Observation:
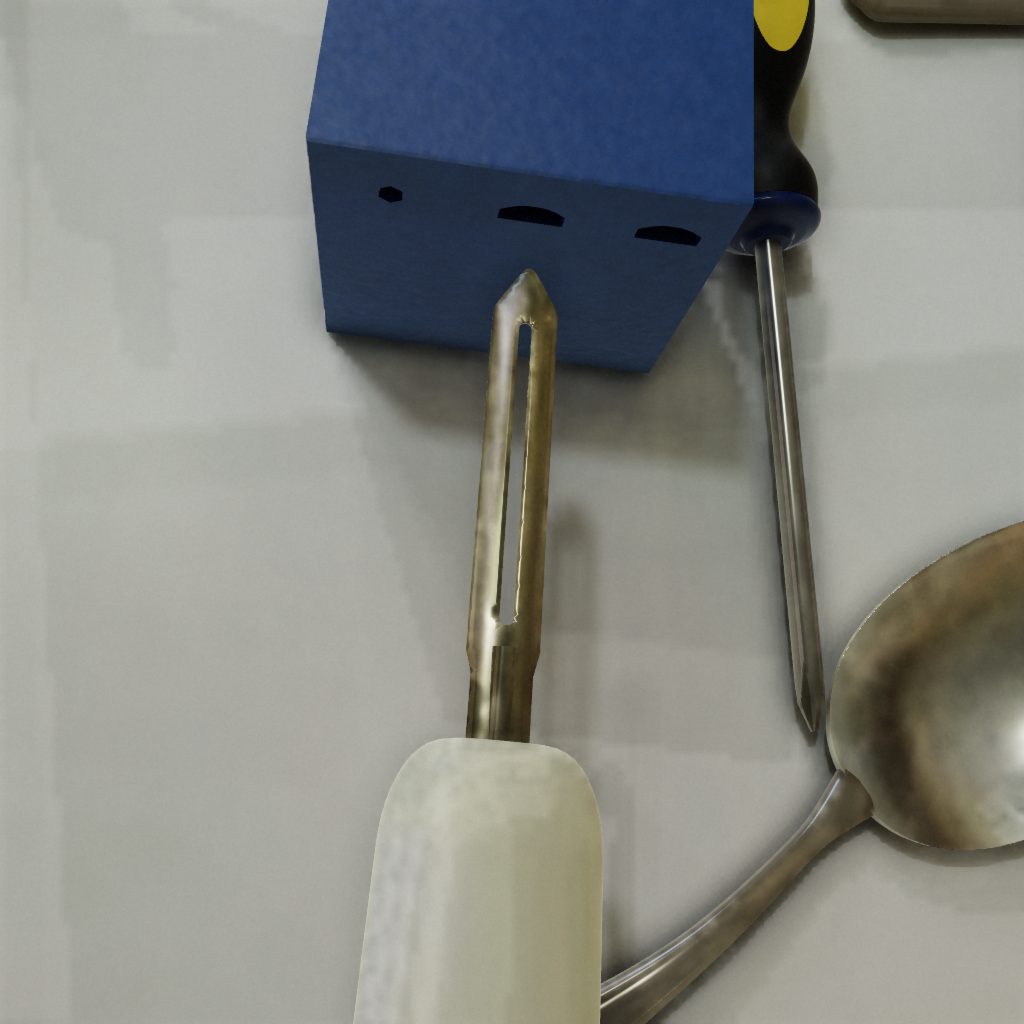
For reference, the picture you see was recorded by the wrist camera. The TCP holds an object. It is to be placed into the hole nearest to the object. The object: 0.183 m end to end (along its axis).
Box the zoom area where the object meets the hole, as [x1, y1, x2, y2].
[330, 120, 710, 500]
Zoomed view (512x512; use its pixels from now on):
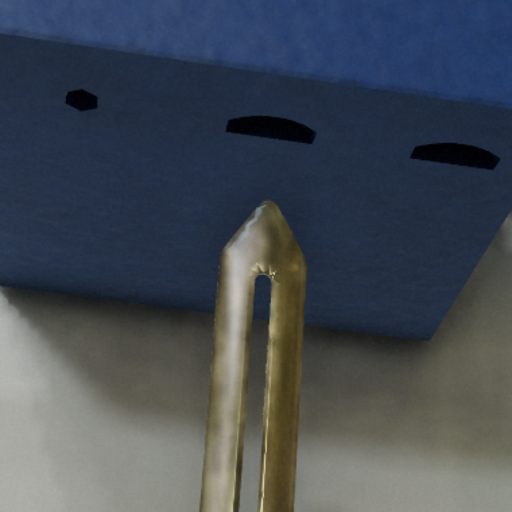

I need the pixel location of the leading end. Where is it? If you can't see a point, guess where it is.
(268, 201)

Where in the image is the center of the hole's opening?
(272, 127)

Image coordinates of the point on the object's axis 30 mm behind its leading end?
(250, 450)

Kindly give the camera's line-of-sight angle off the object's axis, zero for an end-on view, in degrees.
58°

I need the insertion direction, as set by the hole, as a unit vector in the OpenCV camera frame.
[0.07, -0.95, 0.30]

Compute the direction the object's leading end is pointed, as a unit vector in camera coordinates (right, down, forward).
[0.07, -0.95, 0.31]

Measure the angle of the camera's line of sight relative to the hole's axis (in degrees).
55°

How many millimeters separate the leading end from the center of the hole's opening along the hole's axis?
11.6 mm

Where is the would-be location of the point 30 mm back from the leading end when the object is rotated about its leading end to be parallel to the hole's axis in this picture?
(249, 451)

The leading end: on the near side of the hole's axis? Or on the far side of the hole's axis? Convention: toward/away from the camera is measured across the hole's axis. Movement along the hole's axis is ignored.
near side

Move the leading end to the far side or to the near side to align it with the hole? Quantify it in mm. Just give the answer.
far side, 2.8 mm

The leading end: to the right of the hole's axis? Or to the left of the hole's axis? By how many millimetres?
right, 0.3 mm

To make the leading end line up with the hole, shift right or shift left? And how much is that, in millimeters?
left, 0.3 mm

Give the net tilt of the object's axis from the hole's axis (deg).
0°
